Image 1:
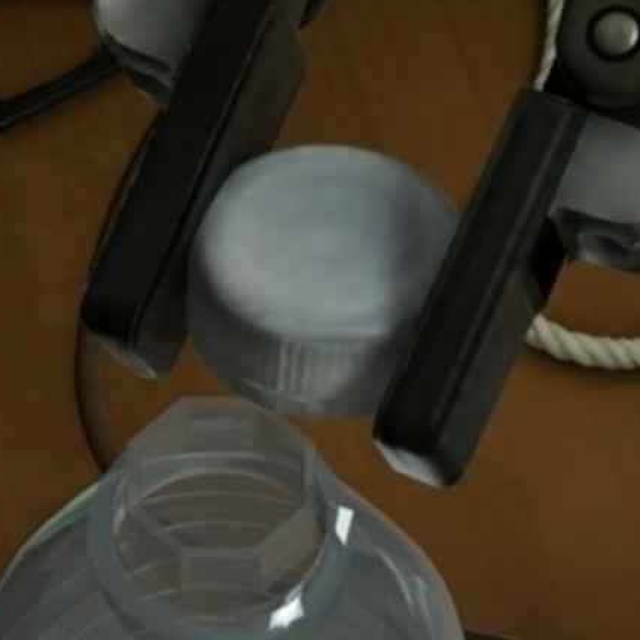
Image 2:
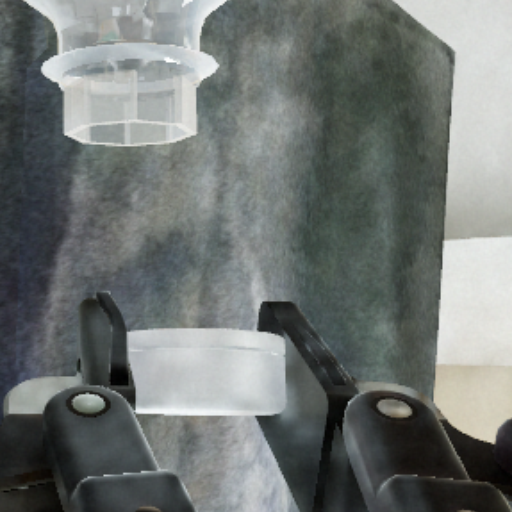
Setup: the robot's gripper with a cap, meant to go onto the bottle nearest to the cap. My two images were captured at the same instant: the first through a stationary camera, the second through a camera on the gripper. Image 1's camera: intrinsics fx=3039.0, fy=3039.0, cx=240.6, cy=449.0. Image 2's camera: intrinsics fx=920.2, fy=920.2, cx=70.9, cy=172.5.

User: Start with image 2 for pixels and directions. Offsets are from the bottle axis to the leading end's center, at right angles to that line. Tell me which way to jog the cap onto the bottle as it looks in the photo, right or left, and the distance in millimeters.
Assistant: Left, 10.7 millimeters
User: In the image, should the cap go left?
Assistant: Yes
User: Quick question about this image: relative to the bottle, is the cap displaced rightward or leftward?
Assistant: It's displaced rightward.
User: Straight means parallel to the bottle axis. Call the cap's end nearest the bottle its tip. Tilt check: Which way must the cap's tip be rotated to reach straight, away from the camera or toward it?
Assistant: The tip must be rotated 7° toward the camera.
